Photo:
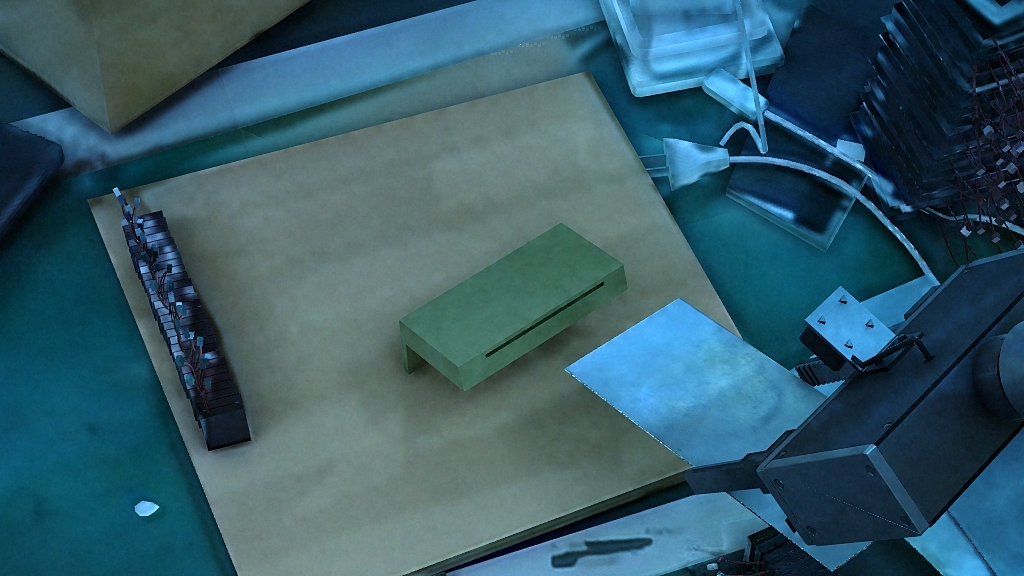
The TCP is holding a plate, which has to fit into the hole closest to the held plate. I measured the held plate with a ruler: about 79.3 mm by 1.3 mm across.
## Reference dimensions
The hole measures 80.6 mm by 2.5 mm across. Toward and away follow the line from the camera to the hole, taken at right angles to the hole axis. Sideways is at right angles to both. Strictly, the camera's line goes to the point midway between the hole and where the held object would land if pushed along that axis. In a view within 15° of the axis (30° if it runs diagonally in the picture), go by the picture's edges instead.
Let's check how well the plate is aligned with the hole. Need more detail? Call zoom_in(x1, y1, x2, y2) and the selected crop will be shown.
zoom_in(420, 136, 860, 576)
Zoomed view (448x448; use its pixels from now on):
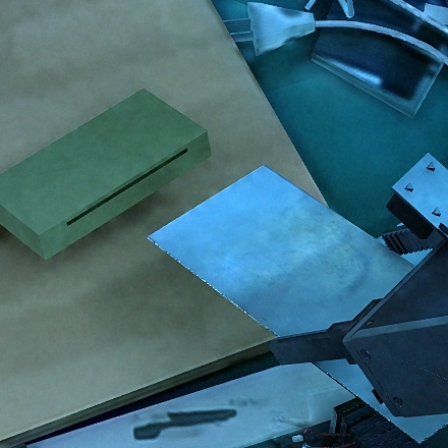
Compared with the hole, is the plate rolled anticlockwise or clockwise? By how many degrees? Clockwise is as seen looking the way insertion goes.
1° clockwise
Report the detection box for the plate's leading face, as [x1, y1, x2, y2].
[147, 164, 264, 238]
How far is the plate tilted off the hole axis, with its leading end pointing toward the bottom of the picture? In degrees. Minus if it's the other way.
0
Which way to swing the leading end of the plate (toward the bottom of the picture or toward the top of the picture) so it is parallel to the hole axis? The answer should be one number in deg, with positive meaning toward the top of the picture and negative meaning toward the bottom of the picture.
0
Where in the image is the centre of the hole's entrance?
(128, 186)
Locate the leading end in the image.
(206, 200)
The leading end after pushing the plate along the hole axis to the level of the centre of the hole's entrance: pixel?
(174, 178)
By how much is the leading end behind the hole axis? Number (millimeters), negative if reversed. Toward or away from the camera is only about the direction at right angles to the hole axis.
26.4
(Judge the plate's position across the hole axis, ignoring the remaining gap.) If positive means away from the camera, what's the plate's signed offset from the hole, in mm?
+26.4 mm
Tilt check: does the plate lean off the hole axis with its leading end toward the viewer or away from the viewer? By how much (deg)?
0°
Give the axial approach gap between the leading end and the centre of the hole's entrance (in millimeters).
27.3
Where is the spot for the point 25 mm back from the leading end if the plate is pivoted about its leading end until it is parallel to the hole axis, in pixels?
(236, 222)
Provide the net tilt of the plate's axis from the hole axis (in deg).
0
